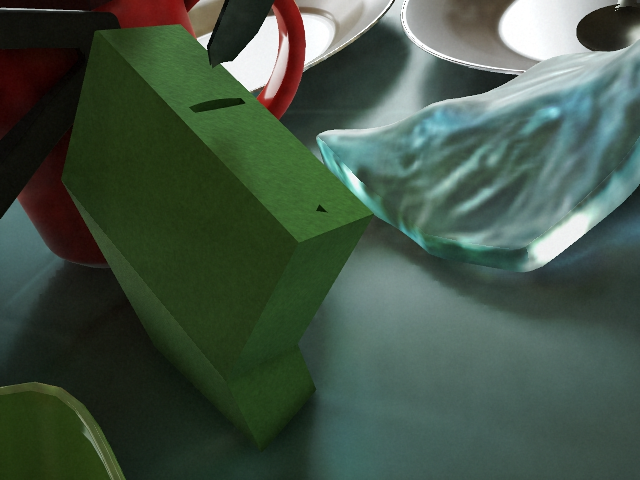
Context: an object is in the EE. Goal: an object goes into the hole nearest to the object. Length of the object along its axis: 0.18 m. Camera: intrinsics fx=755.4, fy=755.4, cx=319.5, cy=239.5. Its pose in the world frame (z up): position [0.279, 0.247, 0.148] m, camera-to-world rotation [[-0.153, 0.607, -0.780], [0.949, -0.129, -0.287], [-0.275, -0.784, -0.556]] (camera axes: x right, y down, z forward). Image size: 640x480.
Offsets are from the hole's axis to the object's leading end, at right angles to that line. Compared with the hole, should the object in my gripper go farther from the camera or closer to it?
It should go closer to the camera.
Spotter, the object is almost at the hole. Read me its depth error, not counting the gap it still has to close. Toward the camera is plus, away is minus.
-7.3 mm
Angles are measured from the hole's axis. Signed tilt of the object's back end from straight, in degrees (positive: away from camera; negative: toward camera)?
-19°
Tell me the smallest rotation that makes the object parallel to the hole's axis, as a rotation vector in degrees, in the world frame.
[6, -14, 11]
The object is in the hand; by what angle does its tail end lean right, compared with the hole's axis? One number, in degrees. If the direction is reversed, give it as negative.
+4
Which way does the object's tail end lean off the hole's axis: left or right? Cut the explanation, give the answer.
Right
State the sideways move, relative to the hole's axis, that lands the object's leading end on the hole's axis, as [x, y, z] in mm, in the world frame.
[7.1, 2.5, -2.0]
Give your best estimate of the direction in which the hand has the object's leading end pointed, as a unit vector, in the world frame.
[-0.31, -0.67, -0.67]
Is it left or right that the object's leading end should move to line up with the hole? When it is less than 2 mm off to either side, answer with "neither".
Right
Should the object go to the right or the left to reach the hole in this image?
The right
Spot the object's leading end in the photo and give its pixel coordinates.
(220, 62)
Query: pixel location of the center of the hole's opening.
(217, 104)
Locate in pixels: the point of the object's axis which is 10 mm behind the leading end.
(234, 35)
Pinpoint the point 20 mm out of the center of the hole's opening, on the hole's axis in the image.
(244, 29)
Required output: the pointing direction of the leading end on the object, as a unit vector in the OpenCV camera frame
[-0.41, 0.43, 0.81]
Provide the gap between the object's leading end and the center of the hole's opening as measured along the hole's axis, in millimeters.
6.3
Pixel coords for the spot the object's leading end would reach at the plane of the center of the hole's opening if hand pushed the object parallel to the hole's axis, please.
(212, 84)
